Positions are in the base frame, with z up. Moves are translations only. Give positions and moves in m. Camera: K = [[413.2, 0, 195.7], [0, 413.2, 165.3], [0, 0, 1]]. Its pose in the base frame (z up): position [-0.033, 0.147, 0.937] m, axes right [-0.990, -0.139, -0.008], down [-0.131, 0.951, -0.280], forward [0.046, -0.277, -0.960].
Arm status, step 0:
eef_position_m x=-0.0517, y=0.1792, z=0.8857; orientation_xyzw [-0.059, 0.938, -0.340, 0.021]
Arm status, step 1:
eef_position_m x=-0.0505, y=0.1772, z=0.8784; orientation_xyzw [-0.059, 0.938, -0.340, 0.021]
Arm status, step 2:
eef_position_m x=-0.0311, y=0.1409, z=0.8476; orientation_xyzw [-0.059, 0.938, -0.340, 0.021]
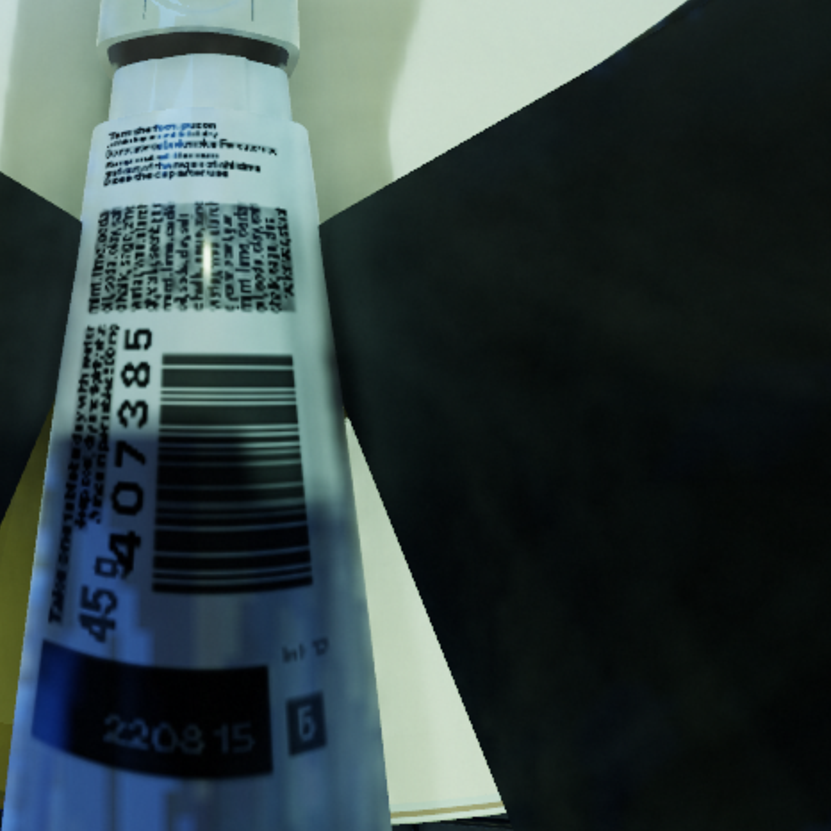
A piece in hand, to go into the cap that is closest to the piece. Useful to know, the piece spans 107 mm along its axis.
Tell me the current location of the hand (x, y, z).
x=-0.0311, y=0.1409, z=0.8476

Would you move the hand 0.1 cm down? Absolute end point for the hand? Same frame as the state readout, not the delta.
x=-0.0311, y=0.1409, z=0.8466

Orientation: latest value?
[-0.059, 0.938, -0.340, 0.021]
